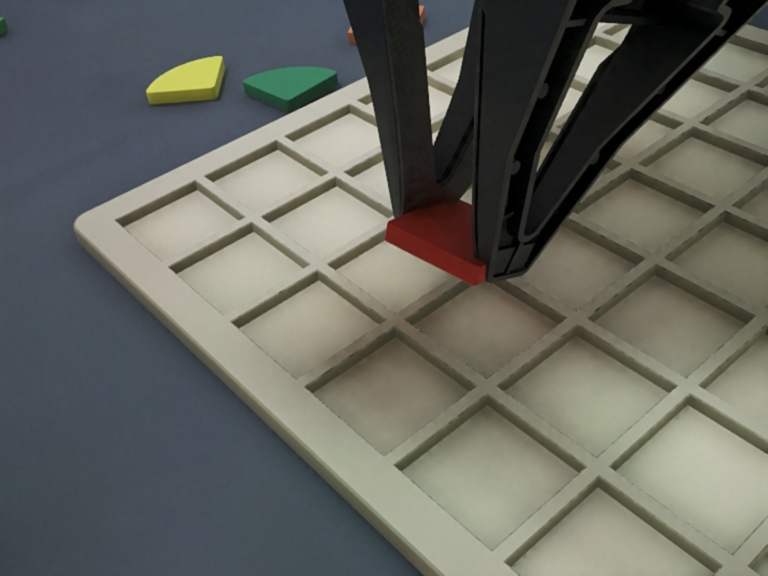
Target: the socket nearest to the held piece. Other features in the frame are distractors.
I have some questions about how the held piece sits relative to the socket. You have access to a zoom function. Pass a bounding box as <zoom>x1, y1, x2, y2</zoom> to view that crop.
<zoom>310, 120, 680, 490</zoom>
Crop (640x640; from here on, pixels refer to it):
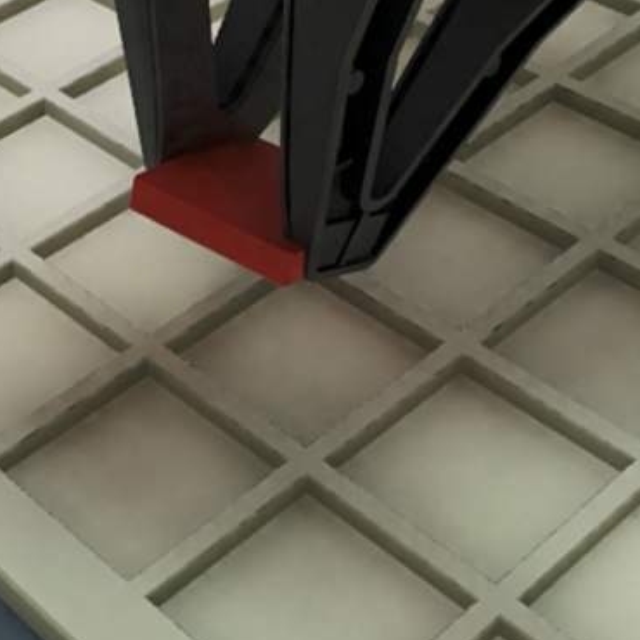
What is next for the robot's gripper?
Tilt the held piece's upper end 12° left and 12° towards the camera, pivoting on its leading end. Roll it 10° clockwise, as seen from its upper end. Shift the held piece 5 mm right and 6 mm towards the camera. Then slide it straight in.
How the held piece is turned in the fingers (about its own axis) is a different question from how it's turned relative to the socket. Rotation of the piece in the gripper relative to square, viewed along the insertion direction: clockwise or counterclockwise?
Counterclockwise
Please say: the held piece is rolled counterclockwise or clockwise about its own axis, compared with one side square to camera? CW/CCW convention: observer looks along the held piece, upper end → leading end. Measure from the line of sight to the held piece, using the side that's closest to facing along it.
clockwise
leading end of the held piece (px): (259, 220)
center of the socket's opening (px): (302, 343)
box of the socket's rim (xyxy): [163, 254, 443, 447]
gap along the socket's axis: 16 mm
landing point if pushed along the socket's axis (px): (261, 312)
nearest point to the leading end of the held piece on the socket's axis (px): (302, 251)
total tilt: 17°
